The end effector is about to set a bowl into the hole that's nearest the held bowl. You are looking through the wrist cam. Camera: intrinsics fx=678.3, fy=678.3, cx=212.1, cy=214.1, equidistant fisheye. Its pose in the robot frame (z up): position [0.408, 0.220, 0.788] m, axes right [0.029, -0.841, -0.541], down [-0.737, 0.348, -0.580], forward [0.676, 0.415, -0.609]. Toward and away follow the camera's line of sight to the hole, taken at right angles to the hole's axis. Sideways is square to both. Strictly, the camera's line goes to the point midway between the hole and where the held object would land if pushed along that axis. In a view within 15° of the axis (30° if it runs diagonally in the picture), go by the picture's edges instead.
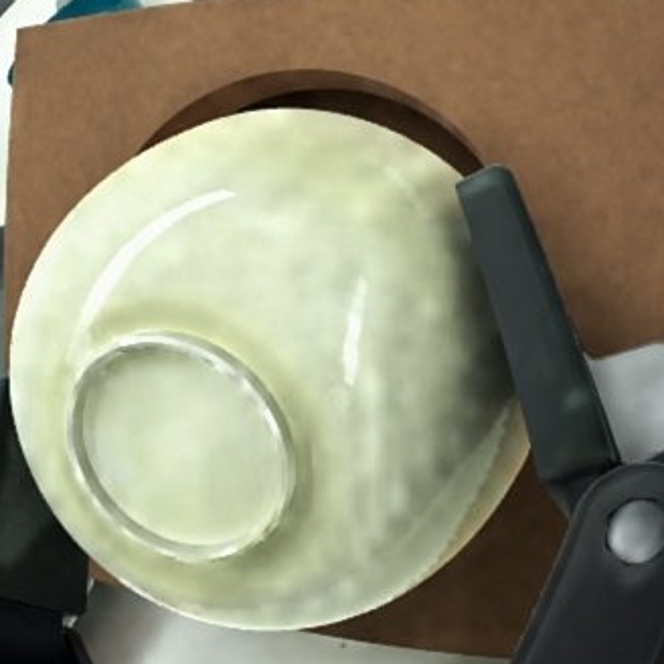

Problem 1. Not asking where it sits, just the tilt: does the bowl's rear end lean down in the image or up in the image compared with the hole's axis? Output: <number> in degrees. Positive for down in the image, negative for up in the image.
5
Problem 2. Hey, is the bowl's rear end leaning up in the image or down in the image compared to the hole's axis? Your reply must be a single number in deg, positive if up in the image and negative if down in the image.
-5
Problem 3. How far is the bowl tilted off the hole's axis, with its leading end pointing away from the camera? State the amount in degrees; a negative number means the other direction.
-4
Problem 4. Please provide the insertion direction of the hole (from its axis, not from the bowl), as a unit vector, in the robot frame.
[0.60, 0.05, -0.80]
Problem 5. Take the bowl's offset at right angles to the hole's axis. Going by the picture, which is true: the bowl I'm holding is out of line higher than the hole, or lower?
lower
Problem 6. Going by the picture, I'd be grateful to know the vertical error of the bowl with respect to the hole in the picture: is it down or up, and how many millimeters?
Down, 10.6 mm
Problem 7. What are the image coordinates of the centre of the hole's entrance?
(290, 293)
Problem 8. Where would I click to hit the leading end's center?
(281, 364)
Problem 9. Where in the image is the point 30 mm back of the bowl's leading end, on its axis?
(198, 431)
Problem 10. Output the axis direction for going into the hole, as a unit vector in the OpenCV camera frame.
[0.40, 0.04, 0.91]
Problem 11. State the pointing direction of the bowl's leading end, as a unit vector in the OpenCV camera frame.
[0.42, -0.08, 0.90]
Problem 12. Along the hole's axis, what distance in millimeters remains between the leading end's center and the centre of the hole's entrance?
15.1 mm
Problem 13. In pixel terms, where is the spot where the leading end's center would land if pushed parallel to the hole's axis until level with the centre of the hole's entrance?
(307, 349)
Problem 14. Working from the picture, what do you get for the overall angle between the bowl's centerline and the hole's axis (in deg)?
7 deg
